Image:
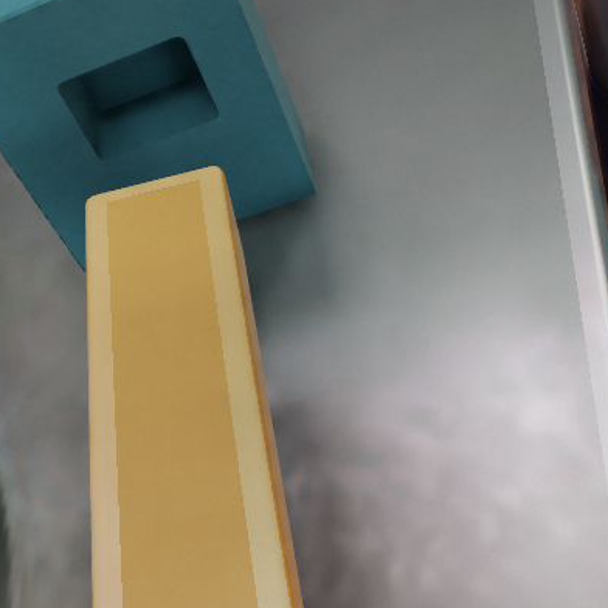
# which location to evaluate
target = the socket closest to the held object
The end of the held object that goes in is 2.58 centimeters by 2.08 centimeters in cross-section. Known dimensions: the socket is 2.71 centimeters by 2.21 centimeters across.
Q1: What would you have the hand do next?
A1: Swing the held object's back end 11 deg away from the viewer, pivoting on its leading end. Twist it 9 deg anticlockwise, as seen from its back end. Shift the held object 3 mm to the left. Then push it straight in.

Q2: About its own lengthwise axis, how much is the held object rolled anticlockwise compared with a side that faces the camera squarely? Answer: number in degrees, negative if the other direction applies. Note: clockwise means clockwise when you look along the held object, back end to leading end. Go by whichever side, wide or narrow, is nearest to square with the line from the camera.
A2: 9
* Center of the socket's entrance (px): [139, 101]
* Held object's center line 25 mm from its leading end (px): [173, 309]
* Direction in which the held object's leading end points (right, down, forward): [-0.04, -0.75, 0.66]
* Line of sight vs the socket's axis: 40 deg
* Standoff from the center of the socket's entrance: 34 mm
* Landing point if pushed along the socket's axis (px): [152, 100]
